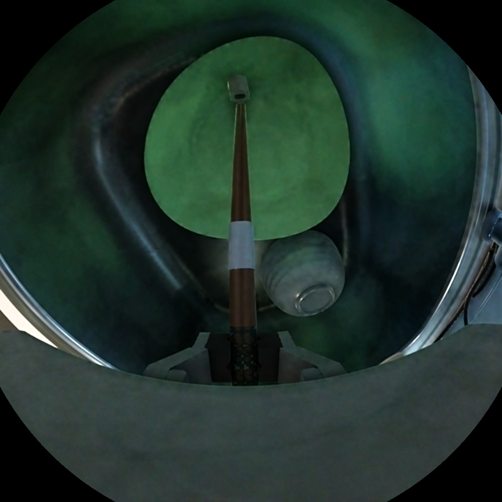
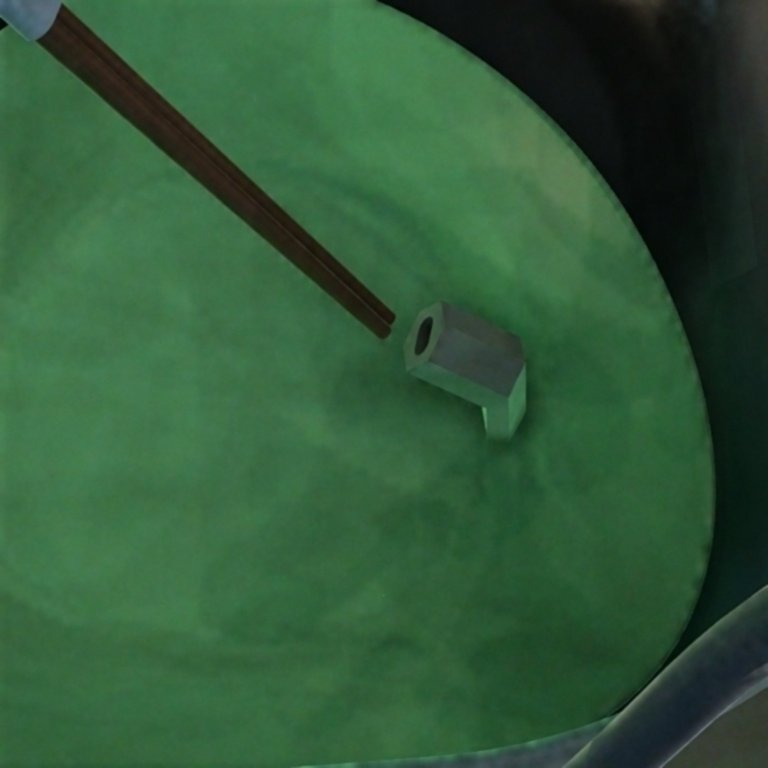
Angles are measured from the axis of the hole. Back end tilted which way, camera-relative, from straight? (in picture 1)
Toward the camera.
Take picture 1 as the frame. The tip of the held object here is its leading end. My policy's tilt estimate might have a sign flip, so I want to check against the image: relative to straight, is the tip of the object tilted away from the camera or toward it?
The tip is tilted away from the camera.
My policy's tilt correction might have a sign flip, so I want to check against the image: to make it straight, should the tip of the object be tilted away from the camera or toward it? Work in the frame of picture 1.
The tip should be tilted toward the camera.
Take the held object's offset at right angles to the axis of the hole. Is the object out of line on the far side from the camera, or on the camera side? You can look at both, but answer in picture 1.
On the far side from the camera, 3.7 mm.
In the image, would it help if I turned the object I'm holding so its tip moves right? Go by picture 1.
No
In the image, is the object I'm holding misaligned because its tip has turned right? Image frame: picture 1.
Yes
